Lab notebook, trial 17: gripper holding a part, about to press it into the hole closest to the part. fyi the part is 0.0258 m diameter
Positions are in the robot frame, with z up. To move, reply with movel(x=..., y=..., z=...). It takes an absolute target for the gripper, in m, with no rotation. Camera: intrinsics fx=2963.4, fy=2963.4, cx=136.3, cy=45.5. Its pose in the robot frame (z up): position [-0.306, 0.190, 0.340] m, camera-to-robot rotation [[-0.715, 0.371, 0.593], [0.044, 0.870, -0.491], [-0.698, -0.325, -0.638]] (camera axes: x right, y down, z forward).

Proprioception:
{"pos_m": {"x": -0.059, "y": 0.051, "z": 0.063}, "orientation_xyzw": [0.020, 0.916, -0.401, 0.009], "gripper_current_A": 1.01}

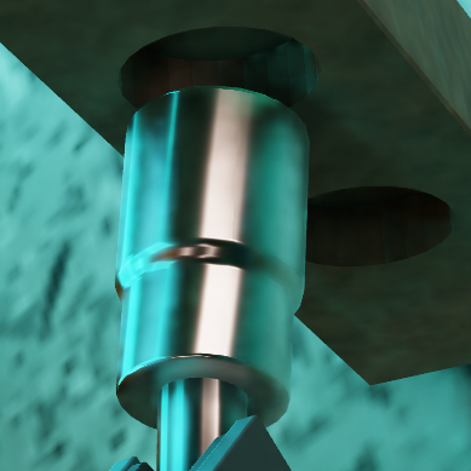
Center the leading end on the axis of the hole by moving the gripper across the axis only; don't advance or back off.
movel(x=-0.066, y=0.051, z=0.069)
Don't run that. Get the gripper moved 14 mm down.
movel(x=-0.059, y=0.051, z=0.049)
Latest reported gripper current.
1.01 A
